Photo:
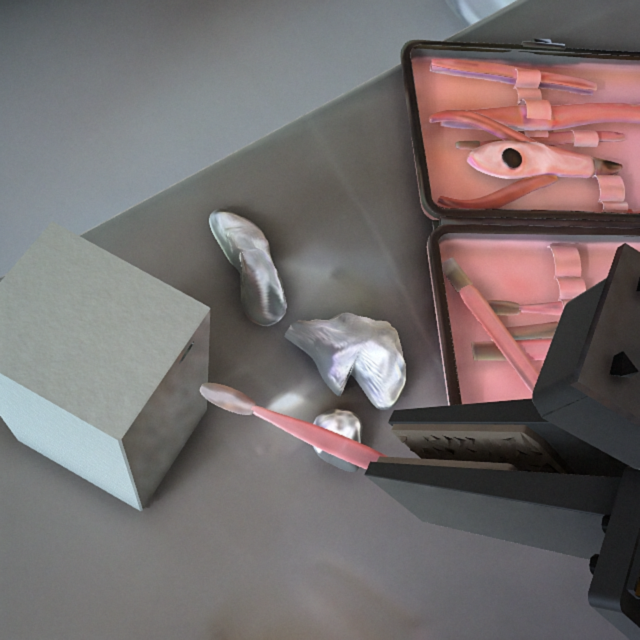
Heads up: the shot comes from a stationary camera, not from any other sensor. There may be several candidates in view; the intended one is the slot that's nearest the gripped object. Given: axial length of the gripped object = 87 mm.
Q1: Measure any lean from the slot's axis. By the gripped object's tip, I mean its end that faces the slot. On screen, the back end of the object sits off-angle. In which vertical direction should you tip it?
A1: Down
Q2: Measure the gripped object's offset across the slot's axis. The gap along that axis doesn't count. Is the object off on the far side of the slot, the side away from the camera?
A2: Yes
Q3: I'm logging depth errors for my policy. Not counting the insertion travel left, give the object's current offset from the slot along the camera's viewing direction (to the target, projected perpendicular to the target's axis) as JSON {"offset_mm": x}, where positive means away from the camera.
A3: {"offset_mm": 5.4}
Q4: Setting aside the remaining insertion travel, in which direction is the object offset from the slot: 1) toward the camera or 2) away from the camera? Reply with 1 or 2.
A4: 2
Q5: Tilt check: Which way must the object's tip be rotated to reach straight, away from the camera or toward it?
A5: The tip must be rotated 3° away from the camera.
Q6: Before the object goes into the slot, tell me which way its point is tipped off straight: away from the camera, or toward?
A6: Toward
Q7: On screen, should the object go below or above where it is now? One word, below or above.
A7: above
